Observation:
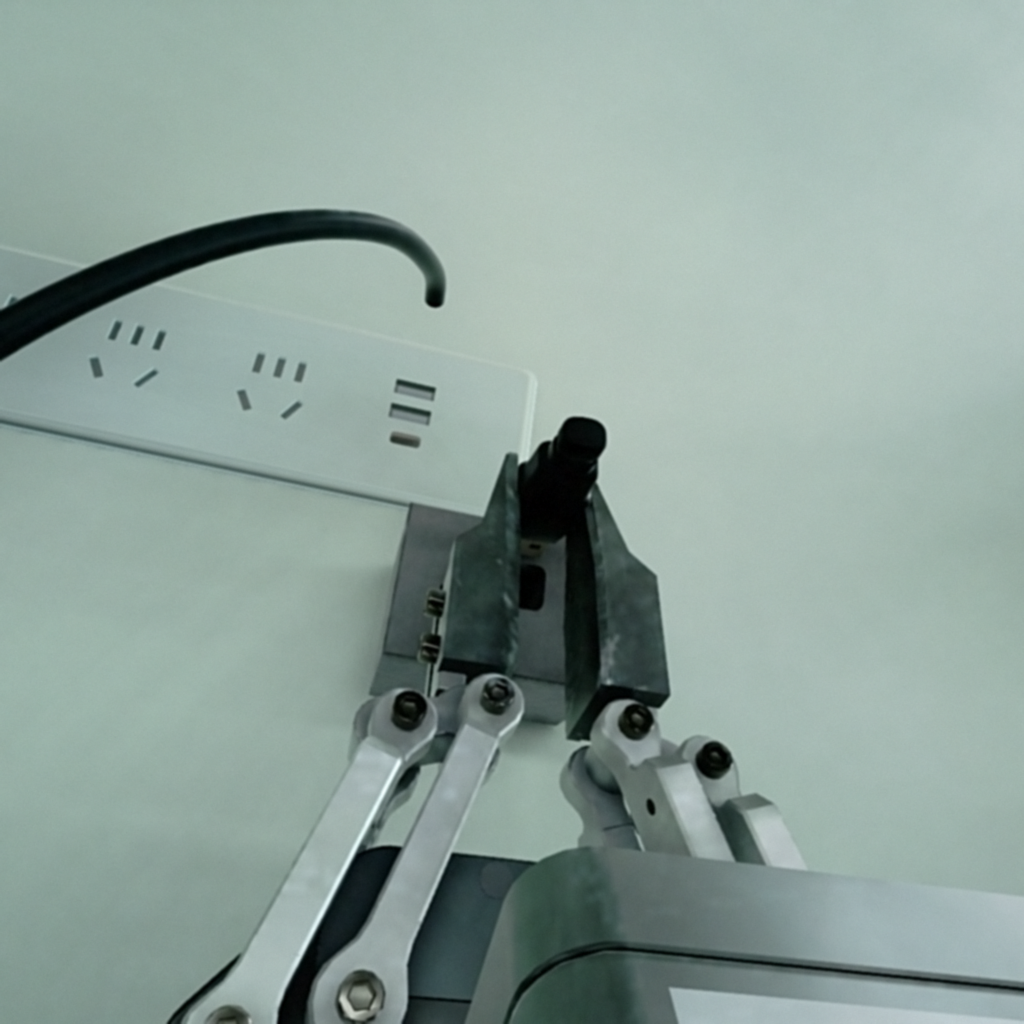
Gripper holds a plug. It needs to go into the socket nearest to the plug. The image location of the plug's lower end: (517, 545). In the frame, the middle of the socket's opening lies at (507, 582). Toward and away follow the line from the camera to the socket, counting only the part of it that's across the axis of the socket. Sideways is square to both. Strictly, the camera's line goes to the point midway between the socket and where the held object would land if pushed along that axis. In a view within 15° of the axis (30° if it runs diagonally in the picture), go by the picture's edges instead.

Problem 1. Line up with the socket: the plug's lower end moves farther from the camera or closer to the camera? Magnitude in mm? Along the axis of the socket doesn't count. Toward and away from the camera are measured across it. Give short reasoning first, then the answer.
Leading end at (517, 545), socket at (507, 582)
Gap along the axis ≈ 0.1 mm
Pushed straight in, it lands at (517, 545)
Its miss has a component of 36.2 px farther from the camera
Scale that way ≈ 3.74 px/mm
Offset = 36.2 / 3.74 = 9.7 mm
Answer: 9.7 mm closer
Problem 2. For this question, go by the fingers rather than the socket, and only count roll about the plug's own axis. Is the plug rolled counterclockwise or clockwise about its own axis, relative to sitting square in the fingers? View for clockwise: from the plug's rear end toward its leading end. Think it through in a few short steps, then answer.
Across its leading end, its midline runs from (493, 542) to (541, 549)
Square in the fingers, that would run from (493, 541) to (541, 550)
So it's rolled about 2° counterclockwise
Answer: counterclockwise
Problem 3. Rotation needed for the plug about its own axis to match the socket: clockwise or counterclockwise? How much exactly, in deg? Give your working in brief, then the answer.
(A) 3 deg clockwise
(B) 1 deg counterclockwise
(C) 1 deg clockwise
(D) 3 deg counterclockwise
Across its leading end, its midline runs from (493, 542) to (541, 549)
Matched to the socket, that would run from (493, 540) to (541, 550)
So it's rolled about 3° counterclockwise
Answer: A
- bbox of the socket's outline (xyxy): [466, 553, 546, 612]
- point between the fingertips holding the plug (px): (543, 465)
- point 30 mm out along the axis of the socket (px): (540, 530)
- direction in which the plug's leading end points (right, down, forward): [-0.23, 0.42, 0.88]
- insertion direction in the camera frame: [-0.23, 0.43, 0.87]
